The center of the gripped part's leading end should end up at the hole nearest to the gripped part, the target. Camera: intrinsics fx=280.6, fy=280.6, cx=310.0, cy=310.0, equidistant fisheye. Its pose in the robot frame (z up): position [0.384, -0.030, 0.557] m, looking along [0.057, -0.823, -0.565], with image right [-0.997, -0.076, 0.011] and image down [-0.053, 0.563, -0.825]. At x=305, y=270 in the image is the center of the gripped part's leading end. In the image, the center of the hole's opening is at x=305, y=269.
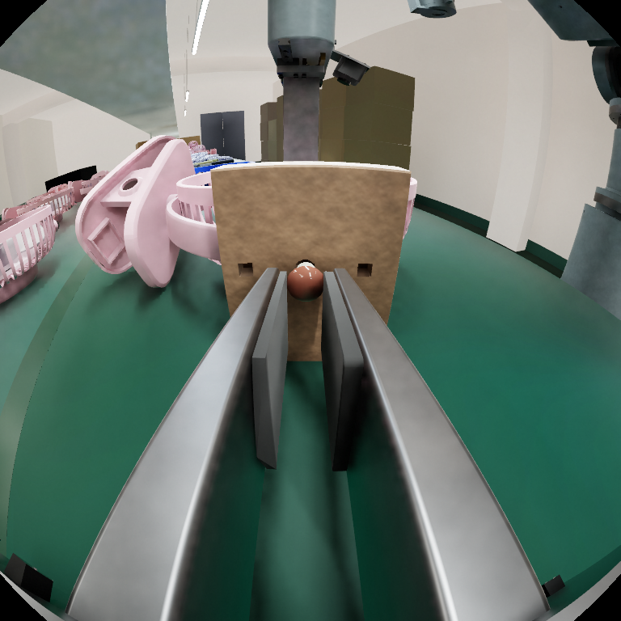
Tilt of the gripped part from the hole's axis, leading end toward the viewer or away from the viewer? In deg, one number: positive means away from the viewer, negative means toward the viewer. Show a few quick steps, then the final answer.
If it were straight, the gripped part would be seen about 26° from end-on
It's seen about 26° from end-on
Its tail end leans 26 - 26 = 0°
=> 0
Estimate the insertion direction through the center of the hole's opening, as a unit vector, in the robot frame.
[0.08, -1.00, 0.00]
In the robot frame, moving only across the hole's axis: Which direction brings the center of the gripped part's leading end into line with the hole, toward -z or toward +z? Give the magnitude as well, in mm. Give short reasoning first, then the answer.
Move to the right ≈ -0.3 mm, along [-1.00, -0.08, -0.01]
Move away from the viewer ≈ 1.5 mm, along [0.01, 0.00, -1.00]
z: -0.3 × -0.01 + 1.5 × -1.0 = -1.5 mm
=> 1.5 mm -z
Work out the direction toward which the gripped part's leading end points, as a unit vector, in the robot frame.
[0.09, -1.00, 0.00]
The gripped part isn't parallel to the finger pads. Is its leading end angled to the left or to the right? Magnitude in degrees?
0 degrees
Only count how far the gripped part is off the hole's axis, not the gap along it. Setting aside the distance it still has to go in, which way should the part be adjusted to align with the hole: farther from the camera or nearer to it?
Farther
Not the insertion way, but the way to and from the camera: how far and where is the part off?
1.5 mm too close to the camera
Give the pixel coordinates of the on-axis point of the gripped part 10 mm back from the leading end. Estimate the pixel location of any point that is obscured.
x=305, y=285
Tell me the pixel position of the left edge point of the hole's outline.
x=294, y=269
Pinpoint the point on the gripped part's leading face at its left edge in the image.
x=296, y=270
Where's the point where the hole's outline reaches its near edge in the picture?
x=305, y=259
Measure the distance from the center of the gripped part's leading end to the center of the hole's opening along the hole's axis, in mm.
4.3
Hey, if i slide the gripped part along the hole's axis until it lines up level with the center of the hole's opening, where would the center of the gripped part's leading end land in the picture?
x=306, y=265
